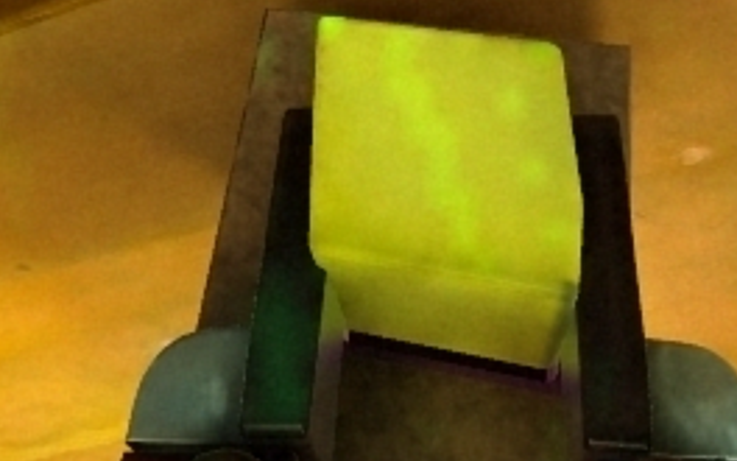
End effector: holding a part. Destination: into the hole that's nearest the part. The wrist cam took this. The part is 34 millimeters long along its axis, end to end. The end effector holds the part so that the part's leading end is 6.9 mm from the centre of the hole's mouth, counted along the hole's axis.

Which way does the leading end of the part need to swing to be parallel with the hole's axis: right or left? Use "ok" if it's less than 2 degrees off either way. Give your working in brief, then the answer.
Leading end at [441, 241]
30 mm back along its center line: [438, 158]
If it were straight, that would be at [442, 176]
The difference has a component of 3.7 px left
At about 8.85 px/mm, that's 3.7 / 8.85 = 0.4 mm
Its tail end leans asin(0.4 / 30) = 1° that way, so its leading end points right
Final answer: ok
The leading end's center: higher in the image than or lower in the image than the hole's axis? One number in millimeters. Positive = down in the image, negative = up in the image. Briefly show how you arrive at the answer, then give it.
Leading end at [441, 241], hole at [445, 250]
Gap along the axis ≈ 6.9 mm
Pushed straight in, it lands at [441, 253]
Its miss has a component of 2.2 px down in the image
Scale that way ≈ 7.3 px/mm
Offset = 2.2 / 7.3 = 0.3 mm
Final answer: 0.3
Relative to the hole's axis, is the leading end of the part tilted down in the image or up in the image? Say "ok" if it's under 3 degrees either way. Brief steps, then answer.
Leading end at [441, 241]
30 mm back along its center line: [438, 158]
If it were straight, that would be at [442, 176]
The difference has a component of 18.3 px up in the image
At about 8.79 px/mm, that's 18.3 / 8.79 = 2.1 mm
Its tail end leans asin(2.1 / 30) = 4° that way, so its leading end points down in the image
Final answer: down
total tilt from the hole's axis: 4 degrees
